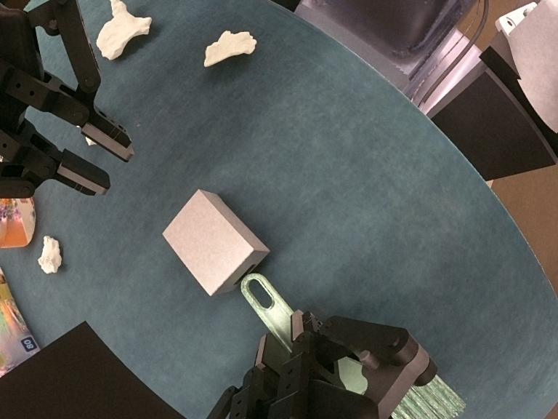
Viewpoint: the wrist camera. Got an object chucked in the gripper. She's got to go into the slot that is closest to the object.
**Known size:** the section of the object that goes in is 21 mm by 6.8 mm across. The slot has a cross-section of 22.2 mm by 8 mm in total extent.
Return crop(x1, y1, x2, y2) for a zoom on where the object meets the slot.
crop(190, 230, 300, 340)
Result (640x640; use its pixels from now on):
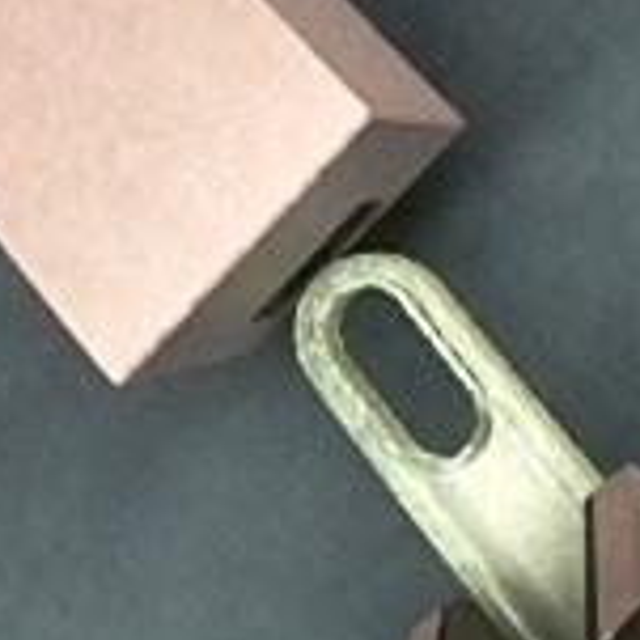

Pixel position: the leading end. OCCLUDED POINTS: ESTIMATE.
[328, 270]

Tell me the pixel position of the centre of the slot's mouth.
[316, 261]

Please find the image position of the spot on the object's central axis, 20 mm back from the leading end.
[422, 393]

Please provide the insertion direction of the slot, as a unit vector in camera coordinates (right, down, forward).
[-0.69, -0.65, 0.31]

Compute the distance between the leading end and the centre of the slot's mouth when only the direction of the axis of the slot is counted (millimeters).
1.4

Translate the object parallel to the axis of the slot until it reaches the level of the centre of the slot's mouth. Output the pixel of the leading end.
[321, 263]

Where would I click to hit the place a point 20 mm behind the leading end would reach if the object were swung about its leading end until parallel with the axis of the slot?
[435, 383]

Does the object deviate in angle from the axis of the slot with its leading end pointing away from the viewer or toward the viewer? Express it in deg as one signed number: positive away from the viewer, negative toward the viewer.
1

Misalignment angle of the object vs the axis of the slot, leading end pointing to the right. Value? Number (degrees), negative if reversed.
6

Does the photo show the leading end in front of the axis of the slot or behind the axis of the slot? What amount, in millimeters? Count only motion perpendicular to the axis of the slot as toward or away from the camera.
Hard to tell from this view: somewhere between 1.0 mm behind and 11.0 mm behind. A closer look or another angle would help.

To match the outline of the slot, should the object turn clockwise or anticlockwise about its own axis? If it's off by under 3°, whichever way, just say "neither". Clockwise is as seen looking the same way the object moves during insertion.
neither
